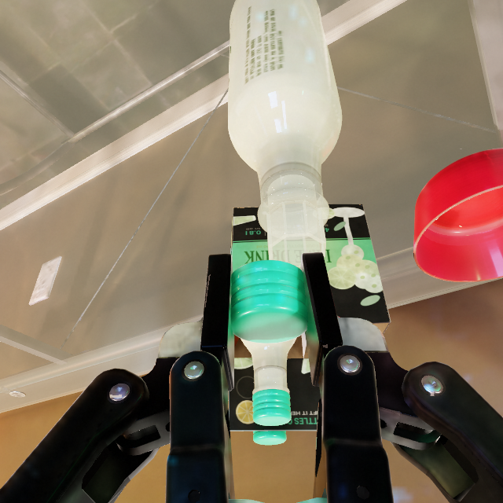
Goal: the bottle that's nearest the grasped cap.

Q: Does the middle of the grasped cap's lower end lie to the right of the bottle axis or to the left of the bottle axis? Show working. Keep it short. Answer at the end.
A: Leading end at x=267, y=280, bottle at x=296, y=251
Gap along the axis ≈ 7.9 mm
Pushed straight on, it lands at x=266, y=260
Its miss has a component of 30.9 px left
Scale that way ≈ 2.97 px/mm
Offset = 30.9 / 2.97 = 10.4 mm
Answer: left
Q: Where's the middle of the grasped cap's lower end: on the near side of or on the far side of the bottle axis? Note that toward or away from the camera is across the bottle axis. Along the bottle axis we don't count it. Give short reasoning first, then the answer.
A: Leading end at x=267, y=280, bottle at x=296, y=251
Gap along the axis ≈ 7.9 mm
Pushed straight on, it lands at x=266, y=260
Its miss has a component of 7.1 px to the far side
Scale that way ≈ 1.74 px/mm
Offset = 7.1 / 1.74 = 4.1 mm
Answer: far side
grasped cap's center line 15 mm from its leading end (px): x=268, y=321
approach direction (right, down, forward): [-0.01, -0.80, 0.60]
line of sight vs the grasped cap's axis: 59°
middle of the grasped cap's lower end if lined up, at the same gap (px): x=298, y=271
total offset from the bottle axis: 11.2 mm
